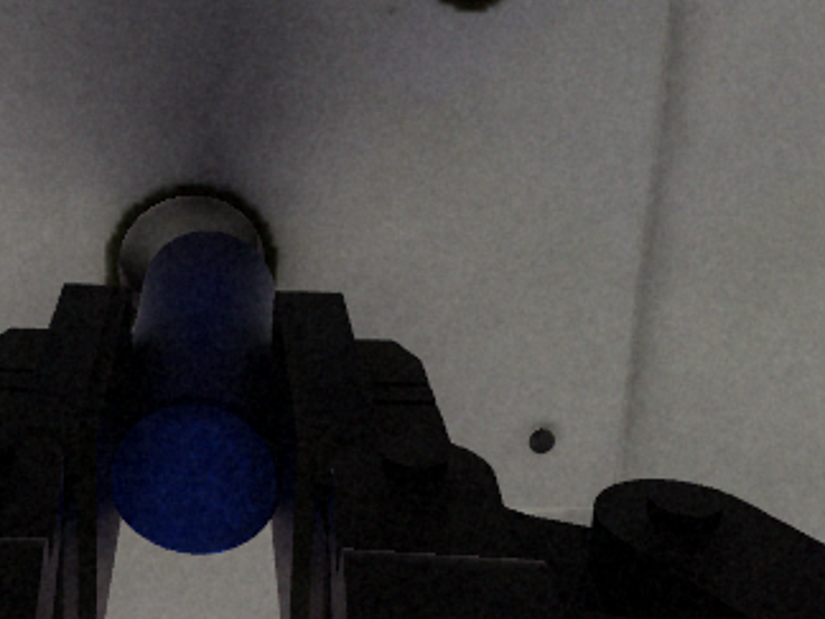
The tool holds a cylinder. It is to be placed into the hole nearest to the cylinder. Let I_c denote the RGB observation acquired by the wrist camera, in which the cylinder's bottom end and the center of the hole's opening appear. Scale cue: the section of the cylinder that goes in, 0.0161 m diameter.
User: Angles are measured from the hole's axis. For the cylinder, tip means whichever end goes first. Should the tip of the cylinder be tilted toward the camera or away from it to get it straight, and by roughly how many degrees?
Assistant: Toward the camera, 2°
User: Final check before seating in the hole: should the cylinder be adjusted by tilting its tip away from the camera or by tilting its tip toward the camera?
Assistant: It should be adjusted by tilting its tip 2° toward the camera.
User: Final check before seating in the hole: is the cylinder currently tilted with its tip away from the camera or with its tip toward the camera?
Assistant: It is tilted with its tip 2° away from the camera.
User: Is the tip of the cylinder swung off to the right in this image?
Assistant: Yes.
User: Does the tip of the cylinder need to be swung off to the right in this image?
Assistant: No.
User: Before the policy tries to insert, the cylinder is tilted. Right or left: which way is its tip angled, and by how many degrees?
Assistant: Right, 5 degrees
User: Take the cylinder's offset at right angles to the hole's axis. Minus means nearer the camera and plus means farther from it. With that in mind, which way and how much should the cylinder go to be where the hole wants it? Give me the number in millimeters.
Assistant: -2.4 mm
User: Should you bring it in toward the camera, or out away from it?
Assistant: In toward the camera
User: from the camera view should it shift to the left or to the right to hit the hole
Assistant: to the left
